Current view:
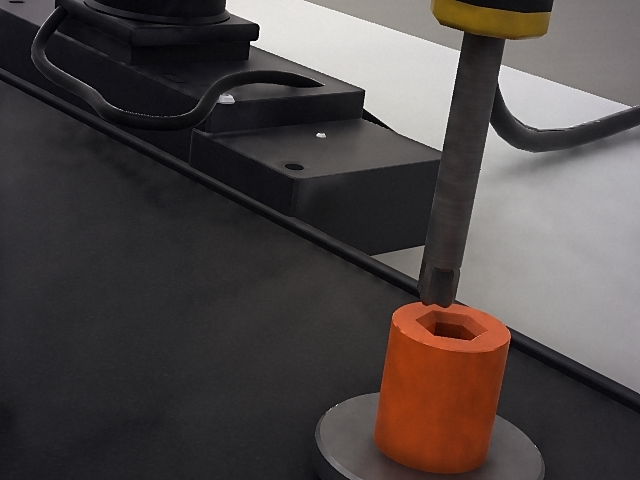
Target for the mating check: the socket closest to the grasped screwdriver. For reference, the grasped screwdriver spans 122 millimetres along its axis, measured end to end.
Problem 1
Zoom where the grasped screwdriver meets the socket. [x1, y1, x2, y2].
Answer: [330, 210, 520, 400]
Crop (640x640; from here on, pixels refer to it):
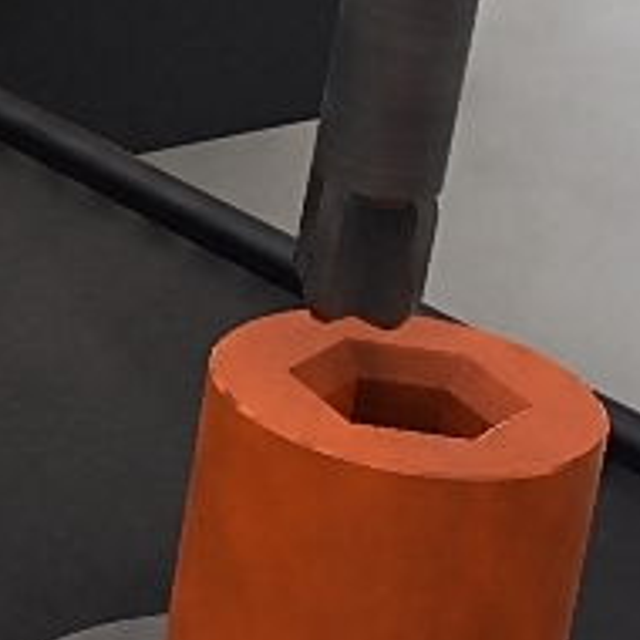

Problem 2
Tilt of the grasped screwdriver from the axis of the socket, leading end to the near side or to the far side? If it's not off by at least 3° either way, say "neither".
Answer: neither

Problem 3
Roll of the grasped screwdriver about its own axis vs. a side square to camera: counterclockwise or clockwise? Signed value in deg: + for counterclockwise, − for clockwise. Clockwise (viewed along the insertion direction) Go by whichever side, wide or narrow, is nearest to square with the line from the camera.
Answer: 11

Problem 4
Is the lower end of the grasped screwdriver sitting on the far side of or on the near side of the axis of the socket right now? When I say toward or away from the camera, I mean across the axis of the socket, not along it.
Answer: Near side

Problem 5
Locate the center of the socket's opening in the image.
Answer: [409, 388]

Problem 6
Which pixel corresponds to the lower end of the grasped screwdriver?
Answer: [351, 311]

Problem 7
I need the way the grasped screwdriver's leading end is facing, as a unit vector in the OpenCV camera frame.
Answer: [-0.15, 0.93, 0.33]

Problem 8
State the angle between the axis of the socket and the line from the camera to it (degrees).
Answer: 67°

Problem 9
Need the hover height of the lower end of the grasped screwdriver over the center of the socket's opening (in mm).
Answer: 7 mm

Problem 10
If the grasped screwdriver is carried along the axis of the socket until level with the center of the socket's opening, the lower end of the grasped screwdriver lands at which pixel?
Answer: [336, 398]

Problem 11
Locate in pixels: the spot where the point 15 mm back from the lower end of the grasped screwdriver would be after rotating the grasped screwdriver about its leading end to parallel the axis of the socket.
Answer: [386, 107]
